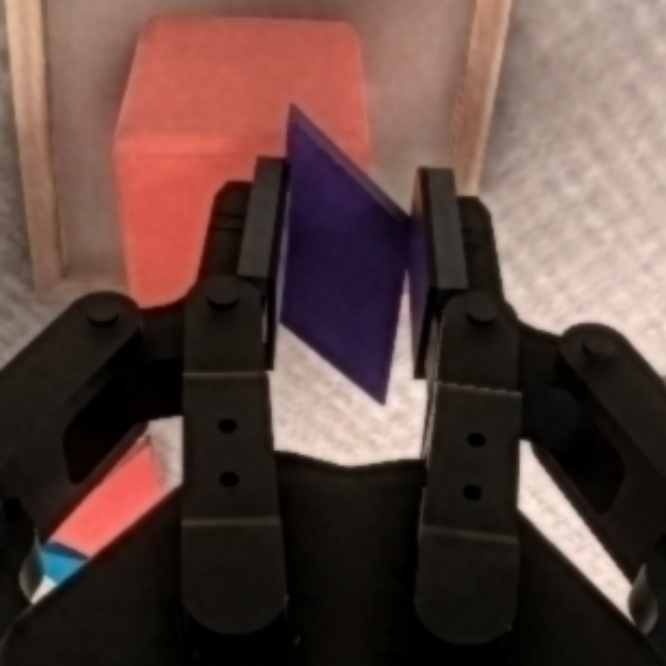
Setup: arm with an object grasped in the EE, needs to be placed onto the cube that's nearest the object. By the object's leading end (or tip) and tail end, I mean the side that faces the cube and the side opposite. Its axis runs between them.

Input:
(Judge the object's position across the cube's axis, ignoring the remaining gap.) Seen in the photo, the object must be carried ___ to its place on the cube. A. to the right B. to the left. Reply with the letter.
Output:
B
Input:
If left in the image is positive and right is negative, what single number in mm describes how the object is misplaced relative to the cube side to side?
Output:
-21.1 mm
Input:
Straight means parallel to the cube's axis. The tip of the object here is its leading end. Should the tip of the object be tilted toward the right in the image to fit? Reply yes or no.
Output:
no
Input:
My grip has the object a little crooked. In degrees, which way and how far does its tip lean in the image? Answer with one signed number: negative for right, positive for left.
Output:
-3°
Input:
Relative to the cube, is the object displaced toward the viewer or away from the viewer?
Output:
Toward the viewer
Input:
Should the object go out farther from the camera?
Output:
Yes
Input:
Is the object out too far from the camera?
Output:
No
